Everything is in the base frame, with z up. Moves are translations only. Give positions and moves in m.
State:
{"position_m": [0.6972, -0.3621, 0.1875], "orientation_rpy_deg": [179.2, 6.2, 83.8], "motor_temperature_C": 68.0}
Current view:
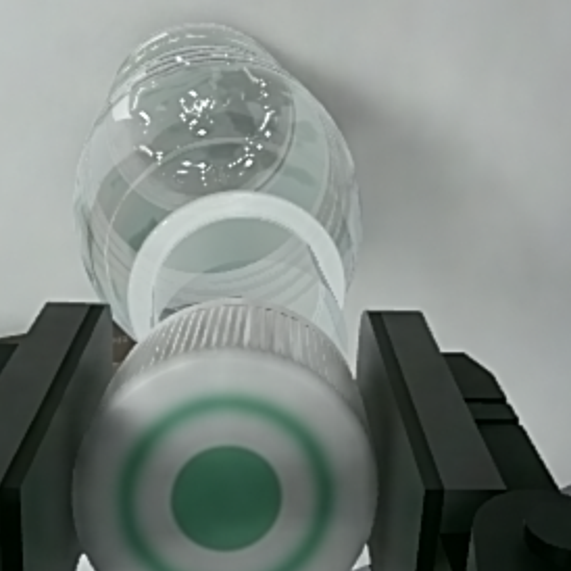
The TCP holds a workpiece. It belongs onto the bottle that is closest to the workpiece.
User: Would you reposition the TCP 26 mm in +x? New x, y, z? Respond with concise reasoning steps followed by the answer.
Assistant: Now at [0.6972, -0.3621, 0.1875]
Move by [0.0260, 0.0000, 0.0000]
x: 0.6972 + 0.0260 = 0.7232
y: -0.3621 + 0.0000 = -0.3621
z: 0.1875 + 0.0000 = 0.1875
=> [0.7232, -0.3621, 0.1875]

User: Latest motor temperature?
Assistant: 68.0 C
